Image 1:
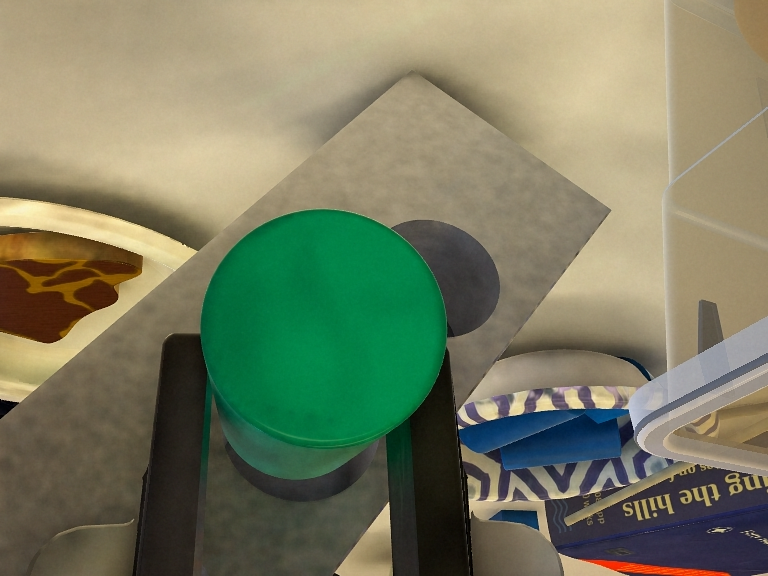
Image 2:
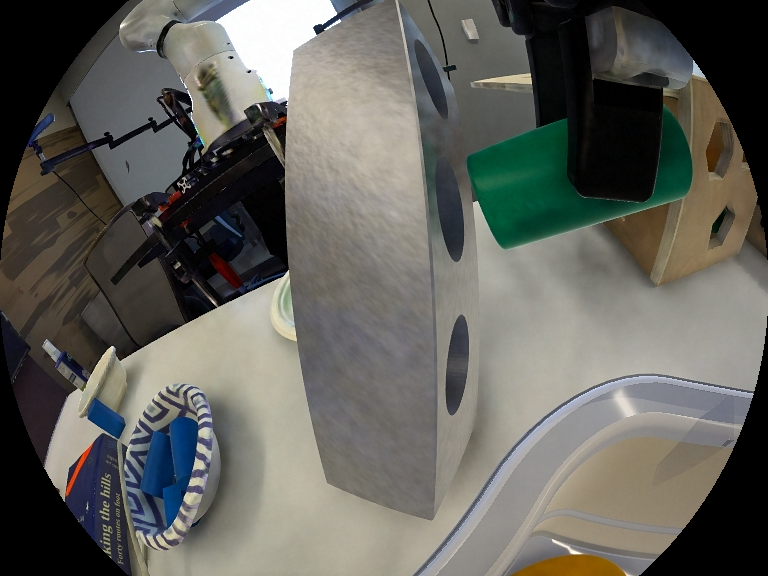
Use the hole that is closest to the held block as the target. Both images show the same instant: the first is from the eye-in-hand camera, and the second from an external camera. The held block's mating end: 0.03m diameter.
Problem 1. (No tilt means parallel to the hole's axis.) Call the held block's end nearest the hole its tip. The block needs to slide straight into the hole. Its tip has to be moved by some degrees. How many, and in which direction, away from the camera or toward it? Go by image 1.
15 degrees, toward the camera.
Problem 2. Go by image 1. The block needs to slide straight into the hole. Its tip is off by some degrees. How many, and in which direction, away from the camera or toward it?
15 degrees, away from the camera.
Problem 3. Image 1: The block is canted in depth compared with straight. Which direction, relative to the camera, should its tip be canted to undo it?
Toward the camera
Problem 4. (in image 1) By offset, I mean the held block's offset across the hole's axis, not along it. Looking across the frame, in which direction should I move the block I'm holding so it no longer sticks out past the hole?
To the right.
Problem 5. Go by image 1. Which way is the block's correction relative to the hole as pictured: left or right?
Right
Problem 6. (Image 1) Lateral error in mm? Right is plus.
-2 mm
